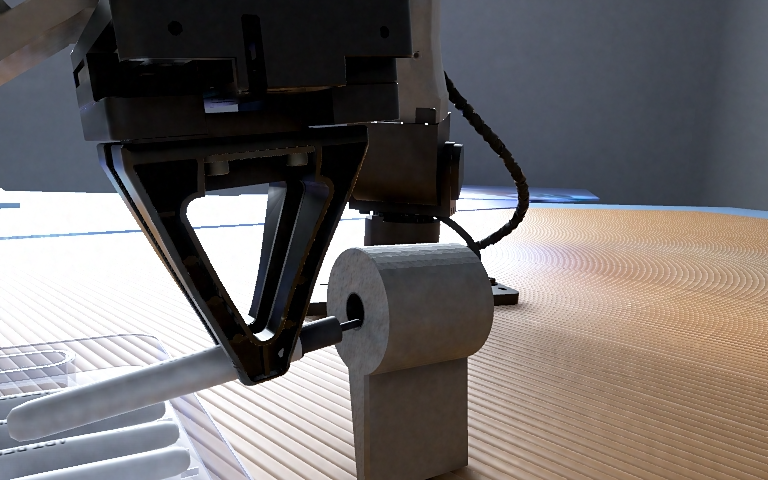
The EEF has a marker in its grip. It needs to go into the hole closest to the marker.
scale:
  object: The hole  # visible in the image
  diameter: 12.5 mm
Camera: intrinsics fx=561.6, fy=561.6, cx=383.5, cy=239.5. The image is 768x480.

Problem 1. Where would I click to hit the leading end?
[360, 322]

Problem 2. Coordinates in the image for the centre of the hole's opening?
[354, 311]

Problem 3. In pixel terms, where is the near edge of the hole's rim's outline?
[363, 309]

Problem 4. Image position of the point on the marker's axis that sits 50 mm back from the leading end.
[214, 365]

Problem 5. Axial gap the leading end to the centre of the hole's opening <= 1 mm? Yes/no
Yes

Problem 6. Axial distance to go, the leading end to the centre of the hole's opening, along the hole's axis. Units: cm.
0.06 cm

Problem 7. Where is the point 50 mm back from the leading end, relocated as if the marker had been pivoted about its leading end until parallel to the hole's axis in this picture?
[213, 341]

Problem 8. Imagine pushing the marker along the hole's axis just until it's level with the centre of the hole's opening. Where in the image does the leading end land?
[362, 321]

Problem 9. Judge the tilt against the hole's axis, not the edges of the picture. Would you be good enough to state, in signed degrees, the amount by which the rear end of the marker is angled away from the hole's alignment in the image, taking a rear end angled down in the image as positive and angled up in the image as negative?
+8°

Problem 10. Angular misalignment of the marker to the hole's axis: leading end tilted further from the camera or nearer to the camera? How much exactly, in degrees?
Nearer, 3°

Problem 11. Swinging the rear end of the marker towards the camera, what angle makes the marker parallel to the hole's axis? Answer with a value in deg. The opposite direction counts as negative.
3

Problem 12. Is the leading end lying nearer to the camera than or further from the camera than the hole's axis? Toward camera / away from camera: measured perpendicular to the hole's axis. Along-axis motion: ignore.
Nearer

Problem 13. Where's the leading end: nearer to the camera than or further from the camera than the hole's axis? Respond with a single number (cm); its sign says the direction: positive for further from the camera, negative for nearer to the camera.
-0.41
